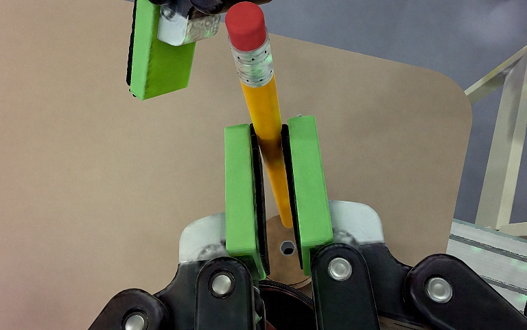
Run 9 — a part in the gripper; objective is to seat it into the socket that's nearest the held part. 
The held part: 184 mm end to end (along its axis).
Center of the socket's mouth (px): (287, 248)
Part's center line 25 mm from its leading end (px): (288, 218)
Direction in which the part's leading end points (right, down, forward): [0.10, 0.34, 0.93]
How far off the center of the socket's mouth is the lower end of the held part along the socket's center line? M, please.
Hard to tell when looking along the axis: roughly 0.0000 to 0.0150 m. A side view would help.
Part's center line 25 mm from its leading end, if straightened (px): (288, 218)
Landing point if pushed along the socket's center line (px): (290, 230)
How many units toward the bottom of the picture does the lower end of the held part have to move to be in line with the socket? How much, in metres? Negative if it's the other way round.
0.0105
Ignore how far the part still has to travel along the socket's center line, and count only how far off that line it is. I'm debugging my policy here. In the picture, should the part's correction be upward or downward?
Downward
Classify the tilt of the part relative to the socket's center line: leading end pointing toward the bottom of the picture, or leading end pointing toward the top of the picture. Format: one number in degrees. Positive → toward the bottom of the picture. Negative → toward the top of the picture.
0
